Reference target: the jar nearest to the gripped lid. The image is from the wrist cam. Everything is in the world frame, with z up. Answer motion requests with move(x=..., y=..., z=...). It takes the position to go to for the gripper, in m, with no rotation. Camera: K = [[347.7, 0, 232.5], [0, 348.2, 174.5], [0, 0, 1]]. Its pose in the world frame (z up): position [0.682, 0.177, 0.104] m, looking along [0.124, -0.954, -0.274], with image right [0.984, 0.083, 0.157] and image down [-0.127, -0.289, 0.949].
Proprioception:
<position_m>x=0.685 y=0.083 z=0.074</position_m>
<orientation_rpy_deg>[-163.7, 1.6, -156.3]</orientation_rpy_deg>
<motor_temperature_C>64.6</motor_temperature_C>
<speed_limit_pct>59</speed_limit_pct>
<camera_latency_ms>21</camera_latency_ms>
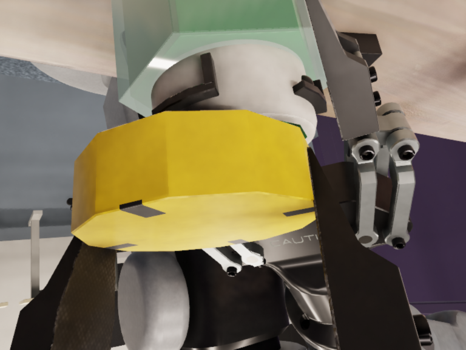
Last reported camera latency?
21 ms
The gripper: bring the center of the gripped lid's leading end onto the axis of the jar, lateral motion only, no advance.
move(x=0.697, y=0.083, z=0.074)
